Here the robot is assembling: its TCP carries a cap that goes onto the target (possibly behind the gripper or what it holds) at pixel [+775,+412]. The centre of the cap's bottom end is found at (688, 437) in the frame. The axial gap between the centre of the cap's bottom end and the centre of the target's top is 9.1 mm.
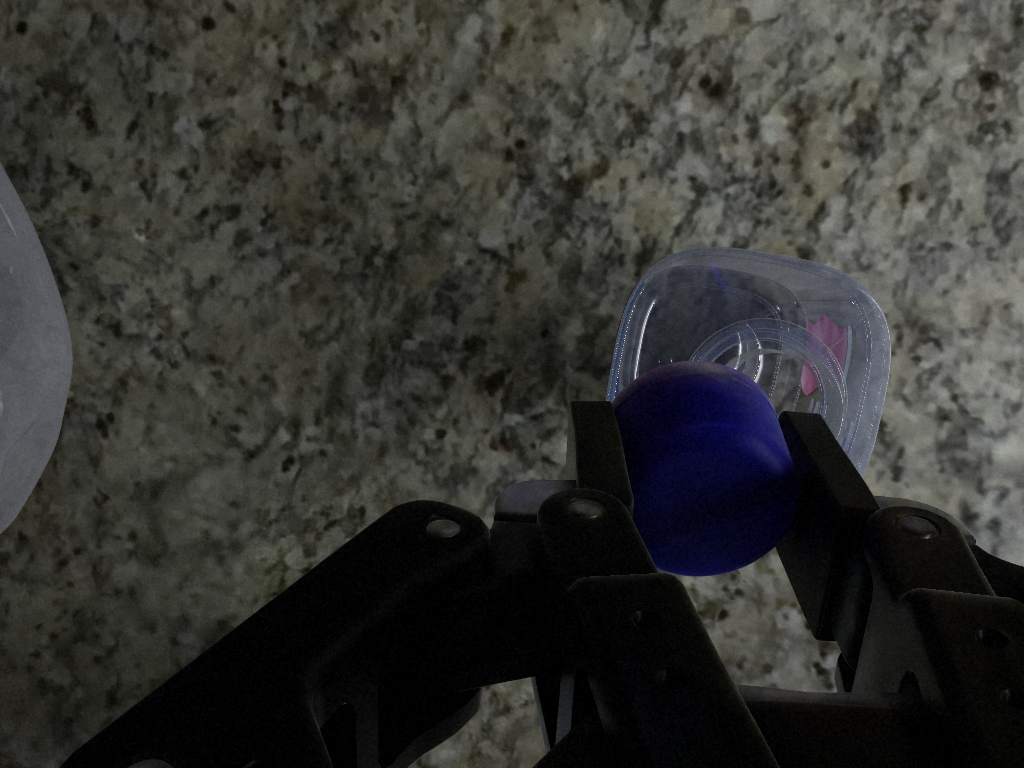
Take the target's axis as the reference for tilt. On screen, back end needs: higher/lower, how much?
Higher, 24°

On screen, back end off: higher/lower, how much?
Lower, 24°

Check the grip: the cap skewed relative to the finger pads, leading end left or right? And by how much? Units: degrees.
0°

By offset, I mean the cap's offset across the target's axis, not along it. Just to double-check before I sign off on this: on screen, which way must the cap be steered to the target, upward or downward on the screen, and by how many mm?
Upward, 3.6 mm

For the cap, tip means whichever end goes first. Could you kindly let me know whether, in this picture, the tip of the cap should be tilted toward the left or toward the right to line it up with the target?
The tip should be tilted toward the right.

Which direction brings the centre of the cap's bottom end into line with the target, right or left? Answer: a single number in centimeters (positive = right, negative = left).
1.62

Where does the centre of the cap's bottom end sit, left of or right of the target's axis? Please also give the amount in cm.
left, 1.62 cm

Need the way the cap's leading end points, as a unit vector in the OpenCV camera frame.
[0.03, -0.49, 0.87]

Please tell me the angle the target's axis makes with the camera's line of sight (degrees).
11°

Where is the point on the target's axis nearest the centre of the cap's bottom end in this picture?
(782, 418)

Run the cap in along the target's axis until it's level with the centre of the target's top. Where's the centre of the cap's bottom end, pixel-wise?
(685, 429)
